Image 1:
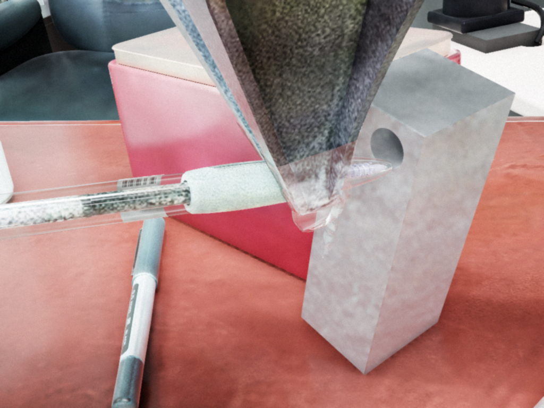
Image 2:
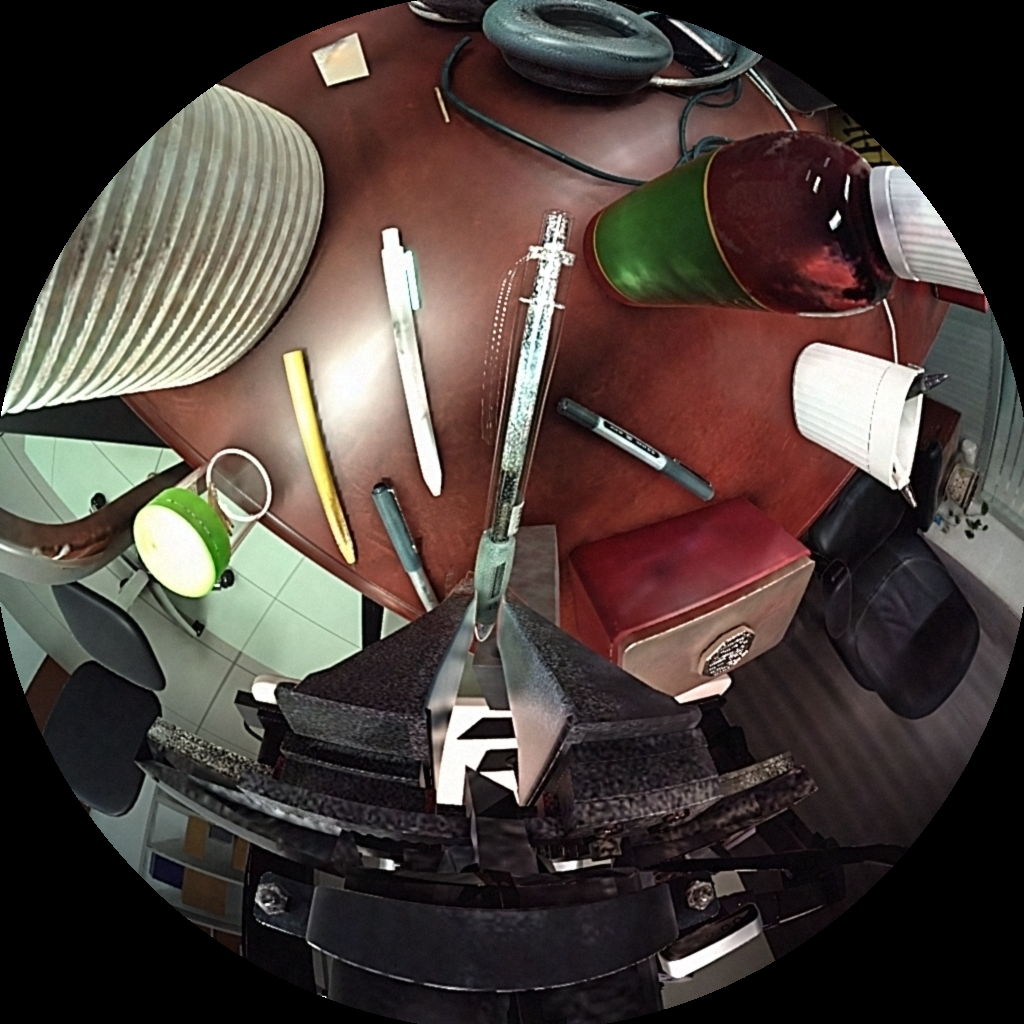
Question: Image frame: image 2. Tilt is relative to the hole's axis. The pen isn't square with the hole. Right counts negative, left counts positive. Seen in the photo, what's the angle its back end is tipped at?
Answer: -14°

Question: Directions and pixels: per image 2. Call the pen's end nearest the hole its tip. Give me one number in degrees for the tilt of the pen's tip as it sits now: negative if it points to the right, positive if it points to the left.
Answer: +14°

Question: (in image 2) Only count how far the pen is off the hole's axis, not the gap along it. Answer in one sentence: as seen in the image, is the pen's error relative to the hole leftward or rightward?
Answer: Its error is leftward.

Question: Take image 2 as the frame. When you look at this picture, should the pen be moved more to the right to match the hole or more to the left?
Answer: right

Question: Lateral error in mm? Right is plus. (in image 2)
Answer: -7.1 mm

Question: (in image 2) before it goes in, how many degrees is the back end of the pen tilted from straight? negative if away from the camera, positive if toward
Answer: +11°

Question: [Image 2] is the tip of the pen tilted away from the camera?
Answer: yes
